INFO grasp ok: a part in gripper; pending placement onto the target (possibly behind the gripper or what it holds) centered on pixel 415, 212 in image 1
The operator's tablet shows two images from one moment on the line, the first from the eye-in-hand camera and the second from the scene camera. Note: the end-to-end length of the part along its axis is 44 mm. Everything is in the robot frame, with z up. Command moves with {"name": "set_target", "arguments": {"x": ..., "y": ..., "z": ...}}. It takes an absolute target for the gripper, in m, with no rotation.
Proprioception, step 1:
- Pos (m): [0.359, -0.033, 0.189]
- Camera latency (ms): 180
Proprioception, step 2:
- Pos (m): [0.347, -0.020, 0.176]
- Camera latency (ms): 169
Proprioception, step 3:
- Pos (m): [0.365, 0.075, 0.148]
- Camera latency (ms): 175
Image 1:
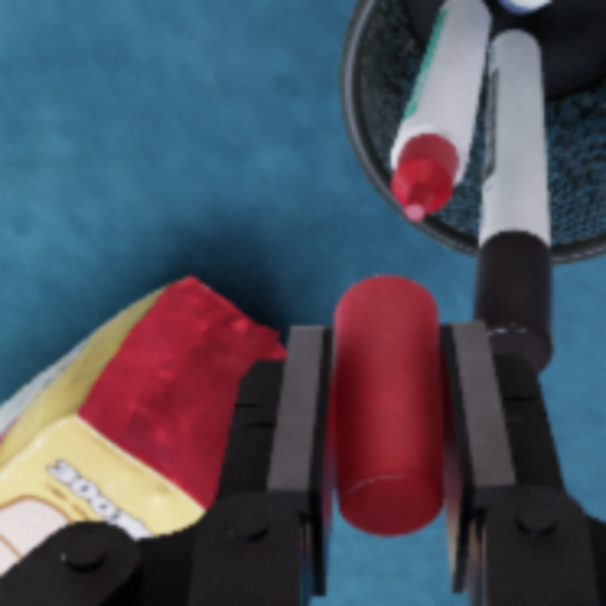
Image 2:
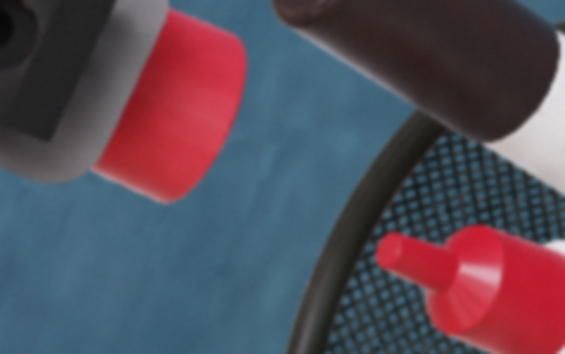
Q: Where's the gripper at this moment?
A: [0.365, 0.075, 0.148]
